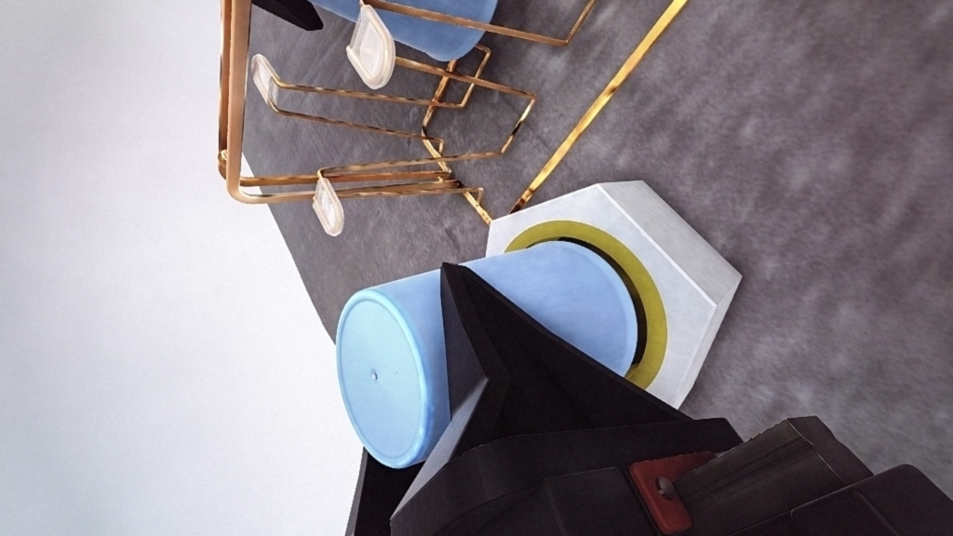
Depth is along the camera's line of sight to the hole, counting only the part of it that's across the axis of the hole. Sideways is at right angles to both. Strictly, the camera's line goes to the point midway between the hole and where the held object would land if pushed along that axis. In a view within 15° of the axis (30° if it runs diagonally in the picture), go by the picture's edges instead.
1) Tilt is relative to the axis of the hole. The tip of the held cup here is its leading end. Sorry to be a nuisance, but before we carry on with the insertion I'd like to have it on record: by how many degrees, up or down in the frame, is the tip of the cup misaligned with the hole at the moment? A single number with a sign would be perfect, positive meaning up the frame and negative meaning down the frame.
-6.3°
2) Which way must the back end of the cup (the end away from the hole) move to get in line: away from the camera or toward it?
Away from the camera
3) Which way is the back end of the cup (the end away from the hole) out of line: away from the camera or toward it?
Toward it
